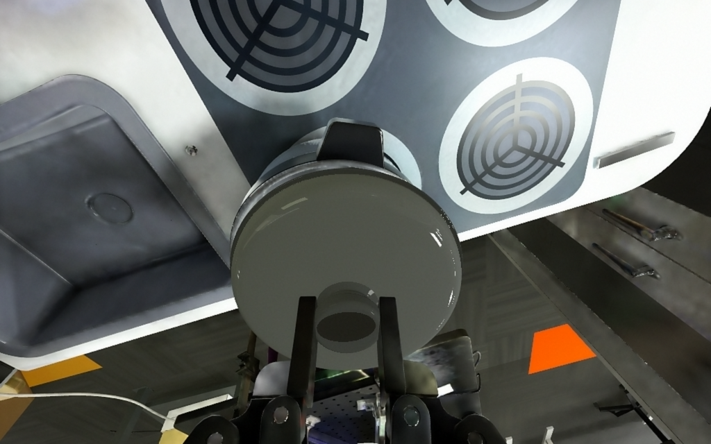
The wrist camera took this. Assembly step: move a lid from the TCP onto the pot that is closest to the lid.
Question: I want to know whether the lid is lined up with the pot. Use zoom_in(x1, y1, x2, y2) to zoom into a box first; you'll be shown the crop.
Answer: zoom_in(170, 30, 560, 420)
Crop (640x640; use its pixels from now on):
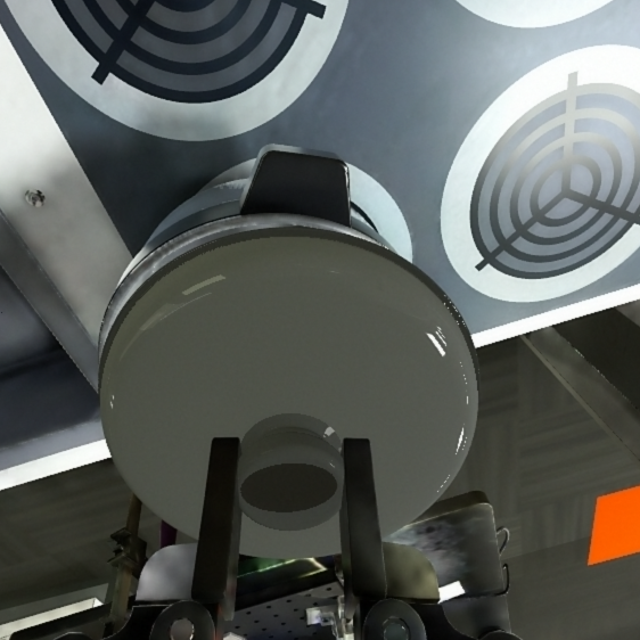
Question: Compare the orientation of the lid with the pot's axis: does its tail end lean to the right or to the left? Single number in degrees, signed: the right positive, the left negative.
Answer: -5
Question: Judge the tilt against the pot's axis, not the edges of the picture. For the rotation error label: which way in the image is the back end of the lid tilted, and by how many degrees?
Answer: Left, 5°
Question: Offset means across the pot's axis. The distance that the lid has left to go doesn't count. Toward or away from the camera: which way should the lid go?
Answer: Away from the camera
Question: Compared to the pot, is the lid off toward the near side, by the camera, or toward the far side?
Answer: Toward the near side, 5.0 mm.
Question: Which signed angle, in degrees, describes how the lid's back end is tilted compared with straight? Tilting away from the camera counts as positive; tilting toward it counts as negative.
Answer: -7°
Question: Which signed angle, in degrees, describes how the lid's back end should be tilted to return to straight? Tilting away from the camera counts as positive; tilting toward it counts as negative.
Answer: +7°
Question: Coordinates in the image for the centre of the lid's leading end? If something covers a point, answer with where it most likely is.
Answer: (291, 408)
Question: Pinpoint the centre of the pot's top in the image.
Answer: (273, 375)
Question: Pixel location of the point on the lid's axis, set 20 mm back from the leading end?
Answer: (291, 451)
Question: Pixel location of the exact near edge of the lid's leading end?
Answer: (274, 226)
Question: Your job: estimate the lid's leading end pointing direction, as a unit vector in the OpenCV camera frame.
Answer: [-0.02, -0.44, 0.90]
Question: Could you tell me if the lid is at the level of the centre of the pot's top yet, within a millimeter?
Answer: no
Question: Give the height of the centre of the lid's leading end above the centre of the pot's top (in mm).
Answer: 23.5 mm
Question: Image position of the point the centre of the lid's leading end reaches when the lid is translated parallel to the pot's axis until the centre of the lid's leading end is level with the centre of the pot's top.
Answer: (285, 363)
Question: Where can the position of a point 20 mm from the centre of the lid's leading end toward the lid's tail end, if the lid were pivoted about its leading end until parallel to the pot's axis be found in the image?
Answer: (297, 457)
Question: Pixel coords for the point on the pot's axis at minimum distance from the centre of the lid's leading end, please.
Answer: (278, 420)
